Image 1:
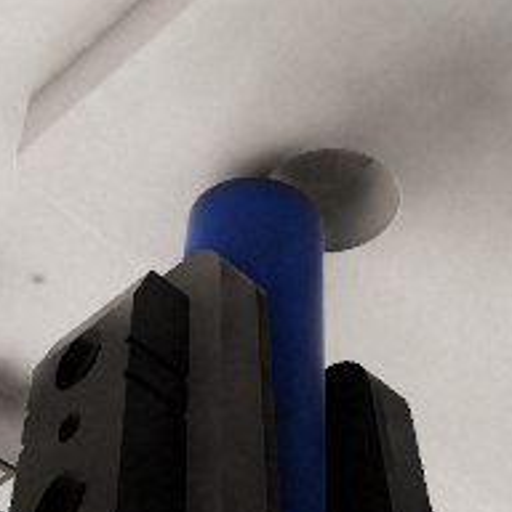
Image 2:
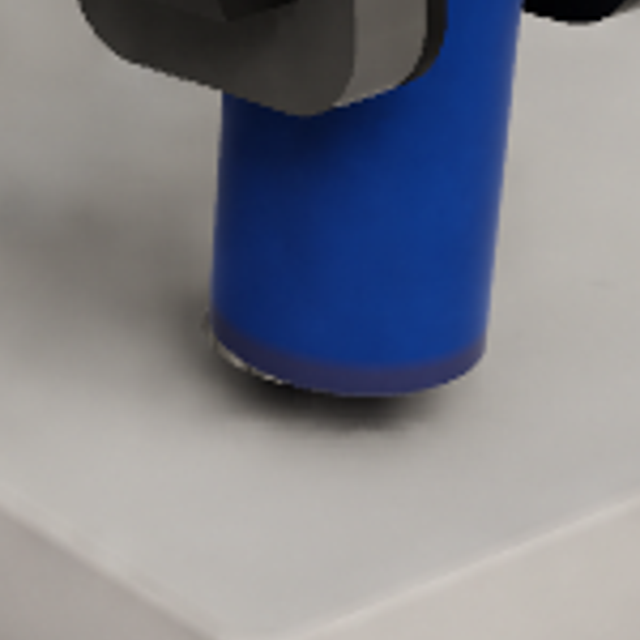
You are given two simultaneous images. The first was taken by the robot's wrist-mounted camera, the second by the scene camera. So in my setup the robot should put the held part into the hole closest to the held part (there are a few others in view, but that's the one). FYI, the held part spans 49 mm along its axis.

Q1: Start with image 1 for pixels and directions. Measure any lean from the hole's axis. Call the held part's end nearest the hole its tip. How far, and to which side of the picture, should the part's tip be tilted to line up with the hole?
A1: 3.7° to the left

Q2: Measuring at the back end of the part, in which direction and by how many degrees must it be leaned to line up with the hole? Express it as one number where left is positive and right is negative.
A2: -3.7°

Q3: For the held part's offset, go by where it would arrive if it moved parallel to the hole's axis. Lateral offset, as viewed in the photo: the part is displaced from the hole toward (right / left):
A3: Left

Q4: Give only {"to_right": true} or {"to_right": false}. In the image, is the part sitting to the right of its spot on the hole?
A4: {"to_right": false}

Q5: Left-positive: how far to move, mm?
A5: -9.0 mm
